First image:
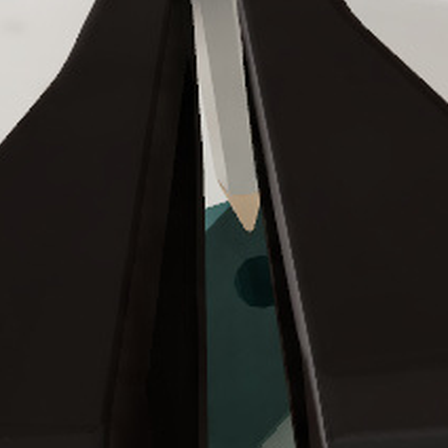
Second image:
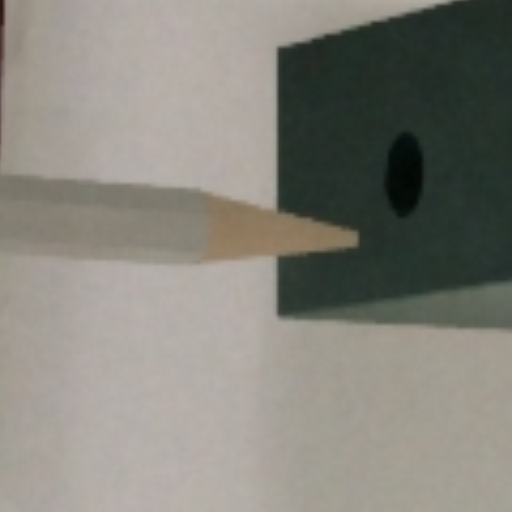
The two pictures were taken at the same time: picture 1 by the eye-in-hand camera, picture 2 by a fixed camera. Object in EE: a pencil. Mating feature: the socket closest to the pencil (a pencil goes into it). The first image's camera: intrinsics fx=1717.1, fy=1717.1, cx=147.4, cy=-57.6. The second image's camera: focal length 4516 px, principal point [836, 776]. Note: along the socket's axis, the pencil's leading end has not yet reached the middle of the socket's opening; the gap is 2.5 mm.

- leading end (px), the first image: [249, 226]
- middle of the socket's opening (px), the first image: [262, 281]
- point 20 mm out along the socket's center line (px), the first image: [250, 207]
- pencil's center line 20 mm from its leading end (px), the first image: [238, 148]
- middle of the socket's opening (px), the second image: [404, 174]
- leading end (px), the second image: [355, 239]
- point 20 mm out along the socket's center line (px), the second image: [174, 157]
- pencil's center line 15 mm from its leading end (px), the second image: [183, 227]
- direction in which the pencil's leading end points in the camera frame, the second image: [0.85, 0.00, 0.52]
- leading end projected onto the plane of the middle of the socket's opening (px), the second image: [384, 241]
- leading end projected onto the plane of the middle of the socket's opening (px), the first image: [250, 235]

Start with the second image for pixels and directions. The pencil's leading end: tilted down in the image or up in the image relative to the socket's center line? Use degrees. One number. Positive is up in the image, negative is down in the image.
0

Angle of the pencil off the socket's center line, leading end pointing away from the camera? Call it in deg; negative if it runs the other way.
-1

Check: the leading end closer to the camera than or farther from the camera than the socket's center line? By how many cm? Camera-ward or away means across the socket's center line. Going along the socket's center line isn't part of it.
0.30 cm farther

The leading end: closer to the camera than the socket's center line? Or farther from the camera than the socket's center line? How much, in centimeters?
0.30 cm farther

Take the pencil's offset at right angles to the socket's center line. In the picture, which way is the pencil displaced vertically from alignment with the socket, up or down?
Down

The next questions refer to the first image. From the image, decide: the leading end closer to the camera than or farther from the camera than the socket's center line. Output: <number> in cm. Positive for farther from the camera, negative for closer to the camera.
0.62
